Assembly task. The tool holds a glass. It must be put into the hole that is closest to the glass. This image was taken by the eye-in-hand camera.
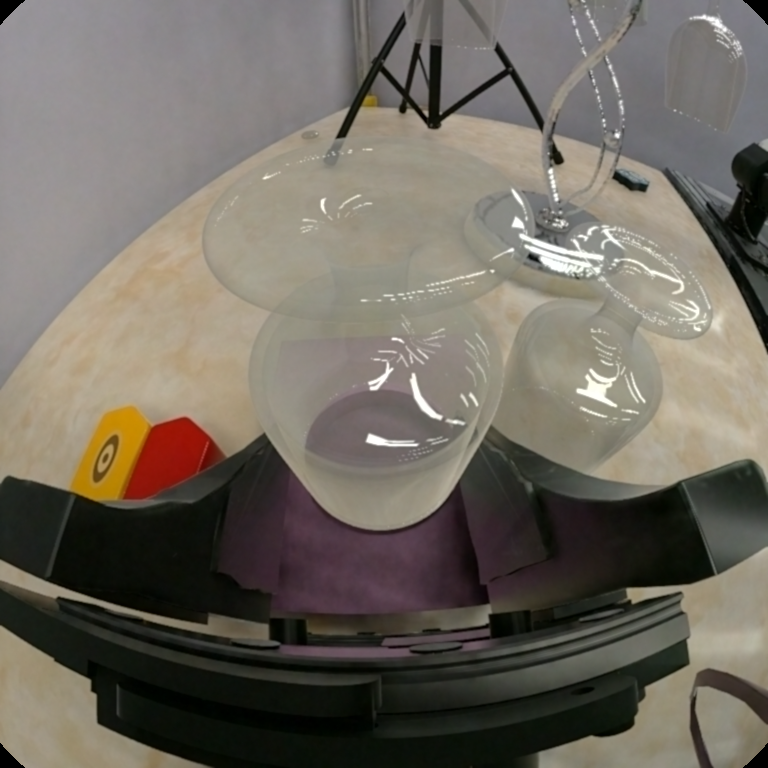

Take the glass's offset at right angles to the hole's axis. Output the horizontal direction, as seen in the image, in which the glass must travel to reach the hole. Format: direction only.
left
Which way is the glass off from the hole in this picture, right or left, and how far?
Right, 1 mm
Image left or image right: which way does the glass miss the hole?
Image right
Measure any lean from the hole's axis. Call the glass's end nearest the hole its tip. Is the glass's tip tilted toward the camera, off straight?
No.
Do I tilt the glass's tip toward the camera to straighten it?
Yes.
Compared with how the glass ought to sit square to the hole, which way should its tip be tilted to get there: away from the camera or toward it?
Toward it
